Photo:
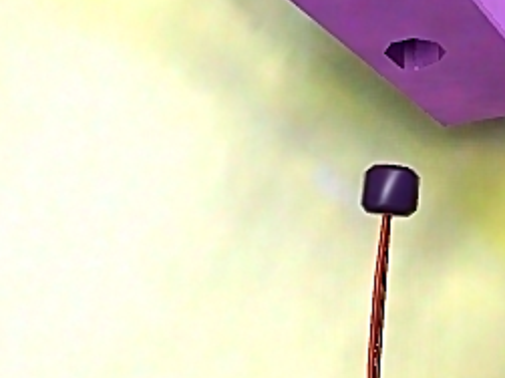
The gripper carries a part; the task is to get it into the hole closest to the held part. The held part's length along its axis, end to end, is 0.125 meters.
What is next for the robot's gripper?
Tilt the part's back end 3° to the right and 10° toward the viewer, pivoting on its leading end. Shift the part 2.7 mm to the right and 0.8 mm away from the viewer. Then push it straight in.
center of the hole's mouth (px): [416, 54]
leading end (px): [391, 167]
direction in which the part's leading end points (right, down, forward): [0.07, -1.00, 0.00]
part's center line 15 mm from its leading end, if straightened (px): [389, 300]
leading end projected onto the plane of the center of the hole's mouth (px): [392, 50]
